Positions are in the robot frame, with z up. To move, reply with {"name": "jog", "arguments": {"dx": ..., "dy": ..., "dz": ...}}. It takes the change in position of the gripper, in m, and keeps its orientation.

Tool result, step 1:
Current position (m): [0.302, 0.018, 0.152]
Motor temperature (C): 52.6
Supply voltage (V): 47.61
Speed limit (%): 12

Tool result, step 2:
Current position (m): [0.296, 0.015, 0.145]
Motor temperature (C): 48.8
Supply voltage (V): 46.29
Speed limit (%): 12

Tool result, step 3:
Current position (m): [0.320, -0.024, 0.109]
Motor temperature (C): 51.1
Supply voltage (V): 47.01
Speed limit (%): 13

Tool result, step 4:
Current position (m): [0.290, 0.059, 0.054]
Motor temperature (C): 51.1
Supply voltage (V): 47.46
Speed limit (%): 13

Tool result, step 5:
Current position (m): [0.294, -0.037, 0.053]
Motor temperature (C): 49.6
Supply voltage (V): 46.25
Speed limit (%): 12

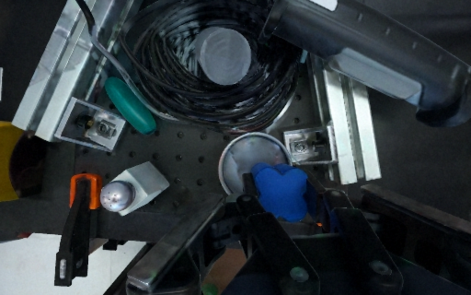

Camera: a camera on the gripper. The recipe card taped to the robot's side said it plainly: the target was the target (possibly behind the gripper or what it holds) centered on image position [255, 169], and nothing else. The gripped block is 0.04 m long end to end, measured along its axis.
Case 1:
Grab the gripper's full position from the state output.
[0.294, -0.037, 0.053]
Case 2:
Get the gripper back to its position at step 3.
{"name": "jog", "arguments": {"dx": 0.026, "dy": 0.013, "dz": 0.056}}
